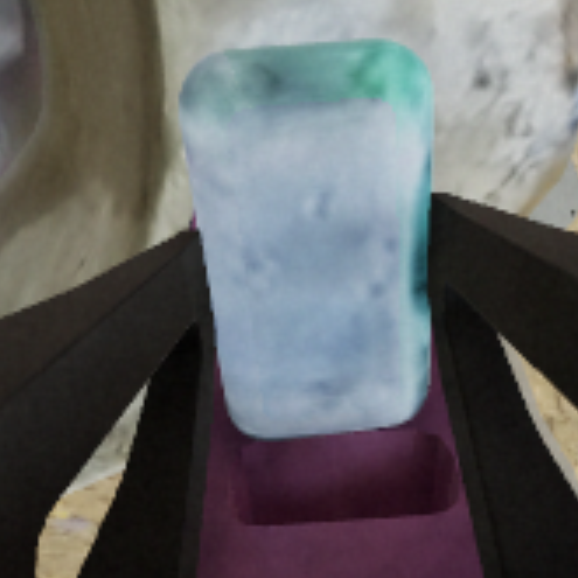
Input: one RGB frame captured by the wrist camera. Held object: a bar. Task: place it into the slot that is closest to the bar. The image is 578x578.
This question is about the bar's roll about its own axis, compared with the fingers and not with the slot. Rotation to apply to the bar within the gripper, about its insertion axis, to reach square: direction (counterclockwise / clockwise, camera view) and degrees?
clockwise, 5°
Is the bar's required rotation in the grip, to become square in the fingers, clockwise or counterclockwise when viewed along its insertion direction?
Clockwise
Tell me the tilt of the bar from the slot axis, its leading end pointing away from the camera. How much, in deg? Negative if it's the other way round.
-12
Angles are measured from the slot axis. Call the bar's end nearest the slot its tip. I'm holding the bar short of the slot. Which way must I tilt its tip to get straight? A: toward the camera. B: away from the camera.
B
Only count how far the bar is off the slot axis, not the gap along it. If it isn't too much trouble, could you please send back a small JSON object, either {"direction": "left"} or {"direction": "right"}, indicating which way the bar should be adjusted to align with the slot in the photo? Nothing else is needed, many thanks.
{"direction": "right"}
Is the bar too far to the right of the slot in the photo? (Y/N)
N
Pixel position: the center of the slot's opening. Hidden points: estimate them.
[343, 474]
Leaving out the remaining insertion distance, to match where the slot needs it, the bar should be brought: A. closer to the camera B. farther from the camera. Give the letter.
A
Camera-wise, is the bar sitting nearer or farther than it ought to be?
farther
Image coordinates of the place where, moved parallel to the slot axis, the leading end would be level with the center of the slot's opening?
[330, 428]
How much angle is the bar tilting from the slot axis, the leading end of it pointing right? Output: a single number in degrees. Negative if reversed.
1
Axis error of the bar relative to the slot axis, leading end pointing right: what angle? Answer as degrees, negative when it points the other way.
1
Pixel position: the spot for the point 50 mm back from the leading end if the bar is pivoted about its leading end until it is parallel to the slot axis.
[318, 166]
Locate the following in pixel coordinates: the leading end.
[330, 420]
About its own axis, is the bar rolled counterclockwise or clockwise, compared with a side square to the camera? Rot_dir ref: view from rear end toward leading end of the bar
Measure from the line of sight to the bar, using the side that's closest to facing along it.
counterclockwise
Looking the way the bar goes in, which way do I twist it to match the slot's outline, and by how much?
Clockwise, 5°
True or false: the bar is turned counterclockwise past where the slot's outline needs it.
True
